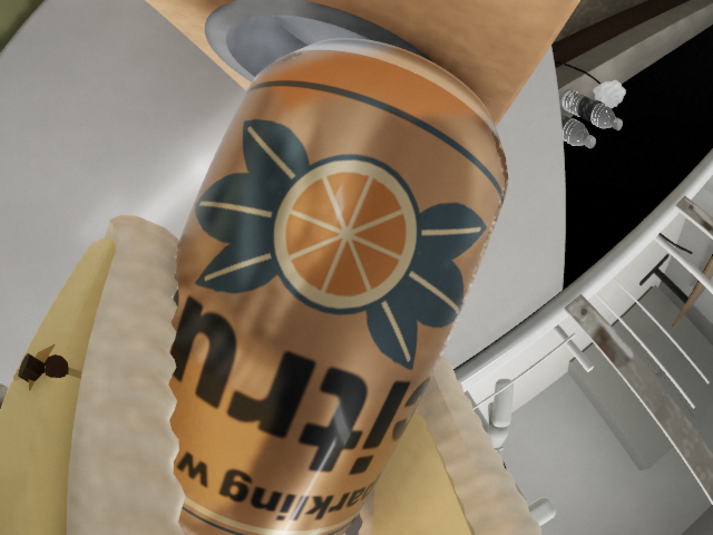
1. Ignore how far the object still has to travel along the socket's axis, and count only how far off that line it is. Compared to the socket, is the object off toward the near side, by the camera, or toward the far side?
Toward the near side, 15.2 mm.
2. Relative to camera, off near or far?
Near
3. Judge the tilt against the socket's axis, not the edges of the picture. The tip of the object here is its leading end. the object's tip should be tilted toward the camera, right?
yes
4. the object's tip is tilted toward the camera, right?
no
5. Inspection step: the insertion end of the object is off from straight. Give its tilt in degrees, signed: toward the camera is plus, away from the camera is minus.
-4°
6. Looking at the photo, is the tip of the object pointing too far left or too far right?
It's pointing too far right.
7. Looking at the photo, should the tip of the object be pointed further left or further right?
It should be pointed further left.
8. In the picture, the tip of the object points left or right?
right
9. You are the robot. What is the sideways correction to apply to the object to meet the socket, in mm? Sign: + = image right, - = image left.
-17.2 mm
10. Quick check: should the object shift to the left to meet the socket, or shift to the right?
It should shift to the left.
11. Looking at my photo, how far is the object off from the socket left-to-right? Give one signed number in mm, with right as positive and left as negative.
+17.2 mm
